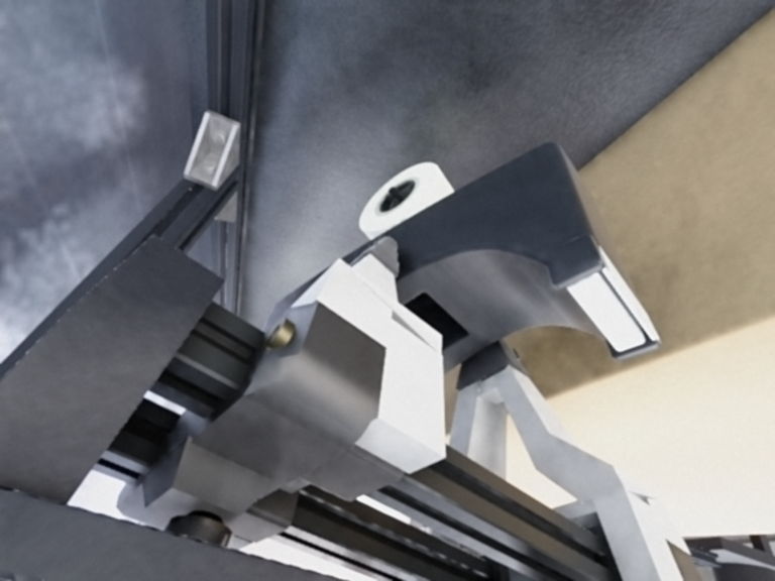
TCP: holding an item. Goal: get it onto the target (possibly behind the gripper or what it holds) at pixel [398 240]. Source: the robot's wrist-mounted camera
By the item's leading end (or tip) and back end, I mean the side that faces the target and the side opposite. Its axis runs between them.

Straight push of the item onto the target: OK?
No. Swing the item's back end 2.6° to the left and 7.0° further from the camera, pivoting on its leading end. Shift the item 9.3 mm to the left and 2.2 mm further from the camera. Then push it straight on.
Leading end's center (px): (410, 274)
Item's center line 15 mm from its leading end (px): (406, 297)
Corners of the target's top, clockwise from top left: (375, 232), (398, 221), (421, 248), (398, 258)
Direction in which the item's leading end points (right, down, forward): [0.14, -0.67, 0.73]
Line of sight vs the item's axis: 40.1°
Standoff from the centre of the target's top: 22.2 mm
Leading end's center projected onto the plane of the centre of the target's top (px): (417, 242)
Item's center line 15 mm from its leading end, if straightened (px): (404, 299)
